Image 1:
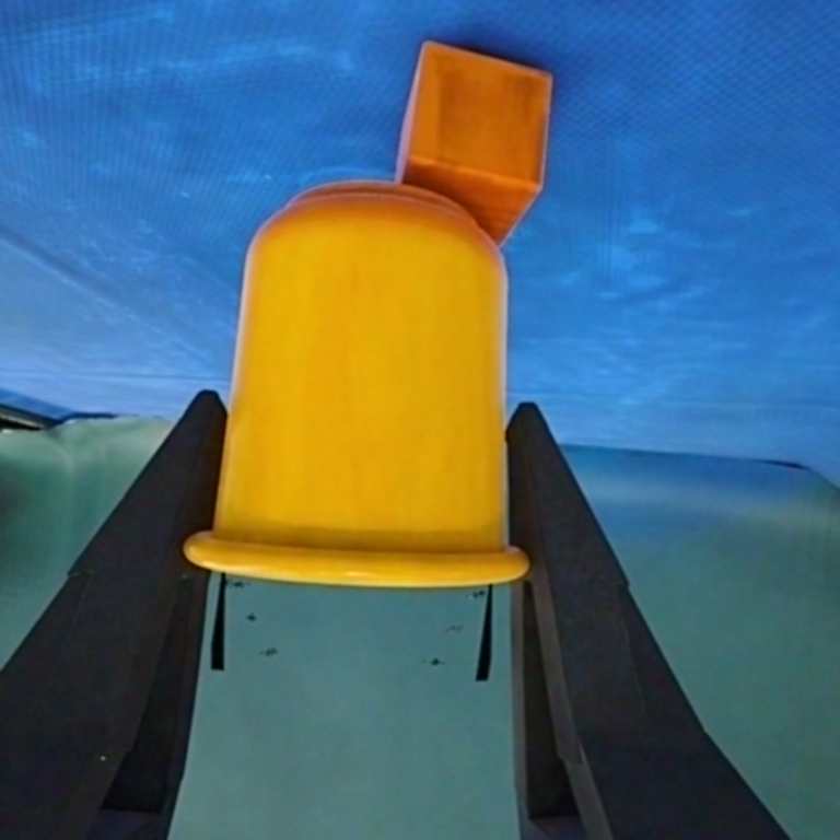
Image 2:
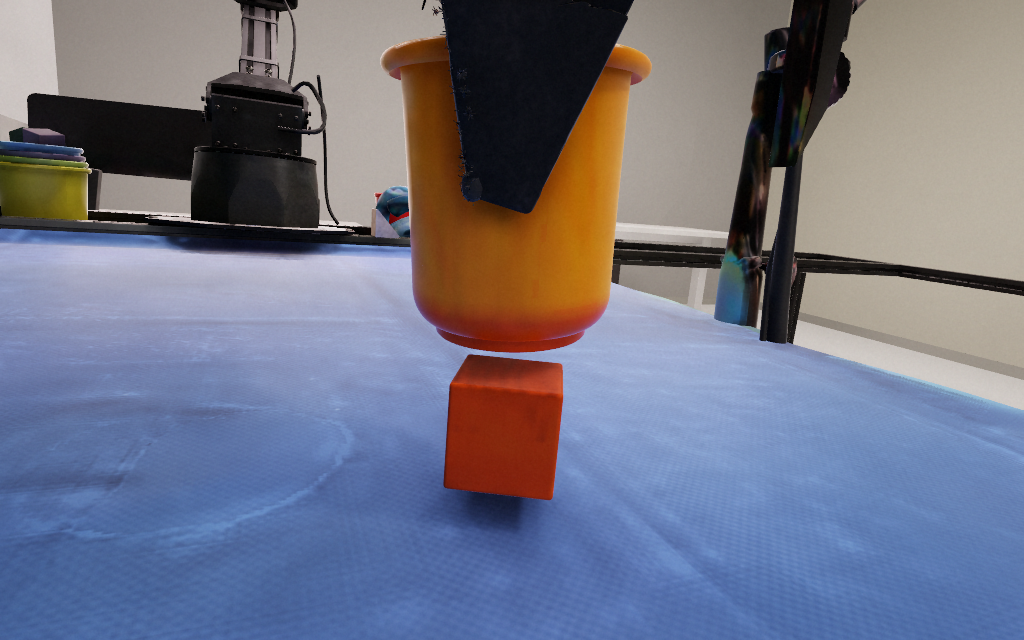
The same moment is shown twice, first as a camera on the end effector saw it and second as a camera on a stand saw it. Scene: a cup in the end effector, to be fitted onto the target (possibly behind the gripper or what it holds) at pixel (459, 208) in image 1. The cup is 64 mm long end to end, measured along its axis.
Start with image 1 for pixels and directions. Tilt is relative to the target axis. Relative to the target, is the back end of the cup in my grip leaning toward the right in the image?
Yes
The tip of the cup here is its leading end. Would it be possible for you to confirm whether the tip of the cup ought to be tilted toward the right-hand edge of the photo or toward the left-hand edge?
It ought to be tilted toward the right-hand edge.
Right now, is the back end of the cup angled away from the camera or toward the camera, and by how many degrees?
Away from the camera, 4 degrees
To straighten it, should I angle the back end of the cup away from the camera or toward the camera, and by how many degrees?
Toward the camera, 4 degrees
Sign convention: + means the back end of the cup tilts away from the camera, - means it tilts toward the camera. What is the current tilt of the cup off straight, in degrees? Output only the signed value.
+4
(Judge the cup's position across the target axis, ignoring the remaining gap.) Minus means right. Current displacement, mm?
15 mm
